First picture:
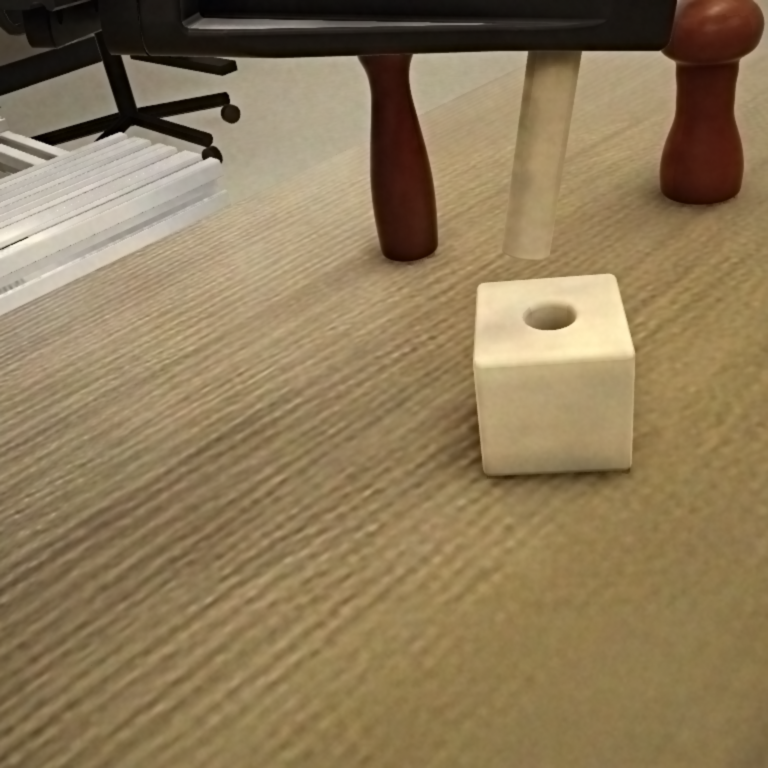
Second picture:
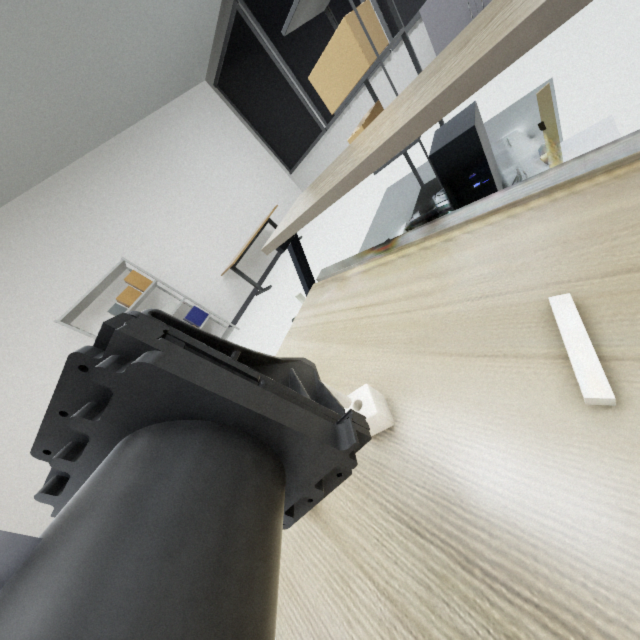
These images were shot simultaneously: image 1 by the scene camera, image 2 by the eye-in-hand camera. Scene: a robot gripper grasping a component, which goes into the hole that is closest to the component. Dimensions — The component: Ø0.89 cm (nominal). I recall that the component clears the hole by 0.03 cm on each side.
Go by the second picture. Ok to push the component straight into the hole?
No. Swing the component's rear end 14° nearer to the camera, pivoting on its leading end. Move the component 3 mm toward the top of the picture and 3 mm further from the camera. Then guide it straight in.
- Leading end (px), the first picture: (525, 253)
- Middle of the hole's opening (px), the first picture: (549, 313)
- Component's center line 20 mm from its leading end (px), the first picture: (541, 144)
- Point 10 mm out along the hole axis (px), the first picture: (548, 268)
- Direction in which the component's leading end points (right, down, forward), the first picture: [-0.07, 0.89, 0.46]
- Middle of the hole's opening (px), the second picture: (357, 404)
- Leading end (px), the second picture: (348, 403)
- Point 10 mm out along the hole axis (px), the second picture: (350, 400)
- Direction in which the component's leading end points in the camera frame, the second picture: [0.80, 0.54, 0.26]
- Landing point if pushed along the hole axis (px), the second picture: (358, 409)
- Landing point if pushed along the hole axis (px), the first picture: (528, 315)

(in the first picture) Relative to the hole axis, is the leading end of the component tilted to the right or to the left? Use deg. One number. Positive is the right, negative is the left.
-11

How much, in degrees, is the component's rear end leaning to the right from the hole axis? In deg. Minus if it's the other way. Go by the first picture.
11
